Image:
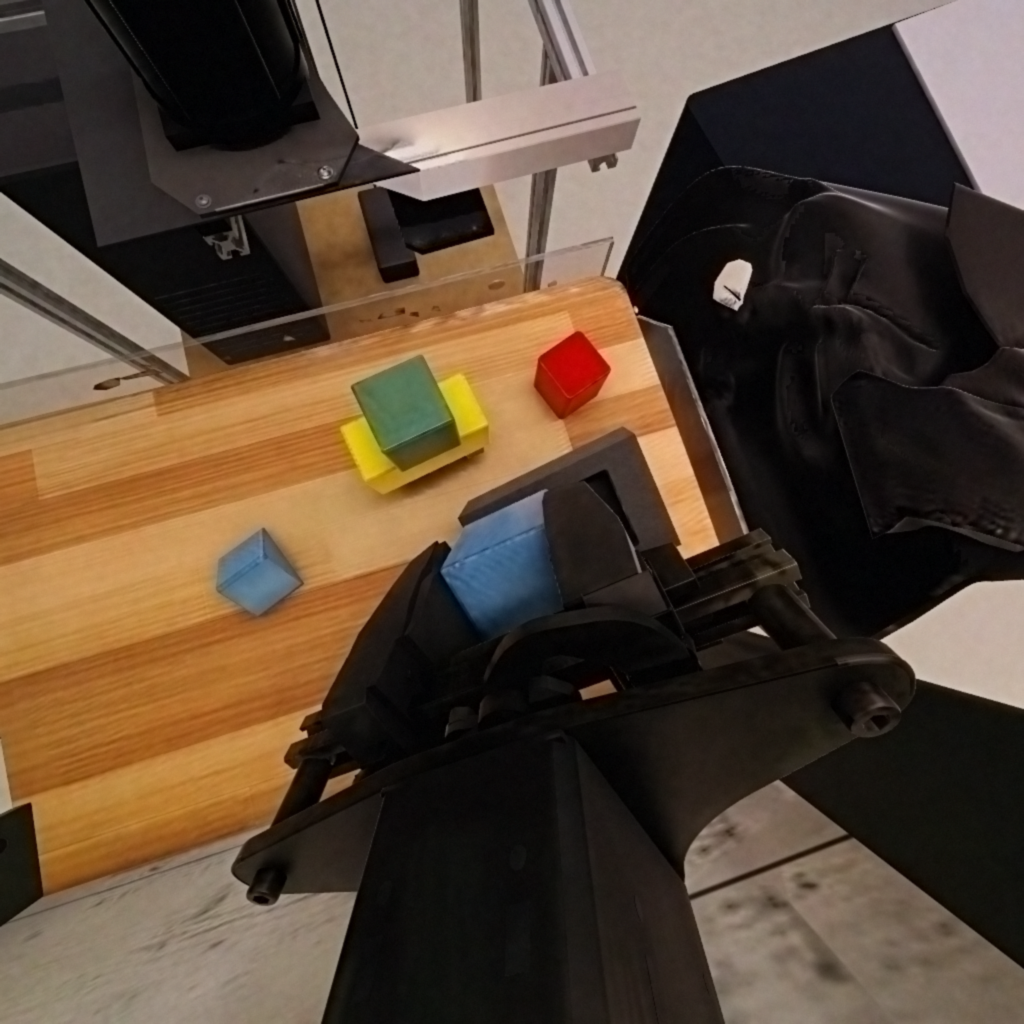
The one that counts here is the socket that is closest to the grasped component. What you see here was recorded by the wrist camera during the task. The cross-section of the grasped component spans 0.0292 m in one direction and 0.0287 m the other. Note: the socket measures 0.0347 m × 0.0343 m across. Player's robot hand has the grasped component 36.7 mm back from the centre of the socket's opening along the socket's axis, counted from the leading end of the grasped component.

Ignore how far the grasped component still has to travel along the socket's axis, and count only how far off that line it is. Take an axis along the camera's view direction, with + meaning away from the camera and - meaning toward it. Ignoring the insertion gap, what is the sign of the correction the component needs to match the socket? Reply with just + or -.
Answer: +
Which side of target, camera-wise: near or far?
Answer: Near.
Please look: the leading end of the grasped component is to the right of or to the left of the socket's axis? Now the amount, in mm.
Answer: 20.6 mm left
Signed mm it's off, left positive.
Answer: 20.6 mm
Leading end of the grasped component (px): (525, 546)
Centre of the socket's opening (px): (583, 525)
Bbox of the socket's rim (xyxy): [524, 468, 640, 577]
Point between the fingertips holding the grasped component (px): (512, 548)
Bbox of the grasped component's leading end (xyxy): [462, 486, 587, 599]
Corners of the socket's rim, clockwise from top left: (524, 506), (606, 468), (640, 544), (561, 577)
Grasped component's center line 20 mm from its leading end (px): (520, 577)
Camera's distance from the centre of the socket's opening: 16.4 cm
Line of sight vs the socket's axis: 20.7°
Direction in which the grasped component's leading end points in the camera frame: [0.09, -0.33, 0.94]
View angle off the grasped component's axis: 24.2°
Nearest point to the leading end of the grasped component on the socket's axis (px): (593, 565)
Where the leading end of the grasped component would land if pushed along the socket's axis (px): (529, 510)
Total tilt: 1.3°
